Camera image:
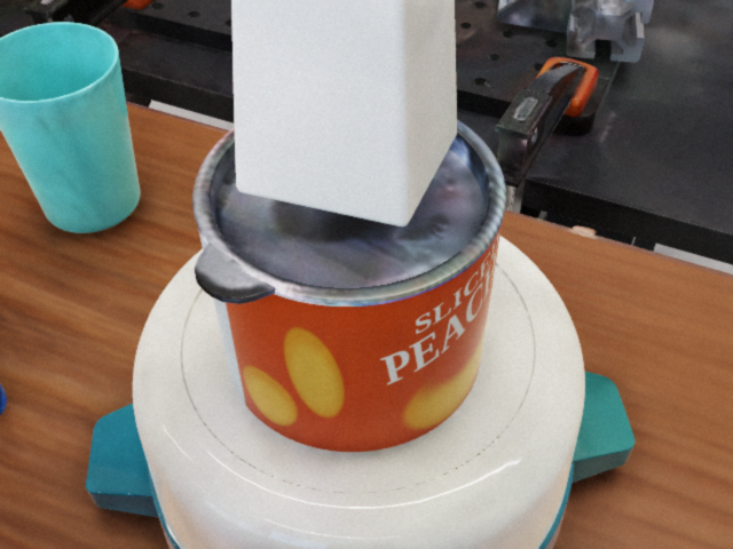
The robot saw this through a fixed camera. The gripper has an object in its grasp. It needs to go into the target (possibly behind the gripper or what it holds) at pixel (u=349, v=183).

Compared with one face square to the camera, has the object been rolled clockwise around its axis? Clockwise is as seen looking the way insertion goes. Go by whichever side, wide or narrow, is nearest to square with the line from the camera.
yes

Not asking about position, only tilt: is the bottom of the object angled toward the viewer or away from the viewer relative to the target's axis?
toward

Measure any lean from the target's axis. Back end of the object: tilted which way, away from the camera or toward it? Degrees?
Away from the camera, 7°

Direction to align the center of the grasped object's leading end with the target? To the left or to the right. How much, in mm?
0 mm

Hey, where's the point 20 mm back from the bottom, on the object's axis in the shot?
(349, 74)

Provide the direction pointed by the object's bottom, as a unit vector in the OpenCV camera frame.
[0.01, 0.76, 0.65]

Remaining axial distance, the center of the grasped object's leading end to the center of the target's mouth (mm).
5 mm

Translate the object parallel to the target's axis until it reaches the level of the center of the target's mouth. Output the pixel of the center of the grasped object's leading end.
(351, 182)

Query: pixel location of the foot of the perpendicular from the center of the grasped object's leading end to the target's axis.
(349, 164)
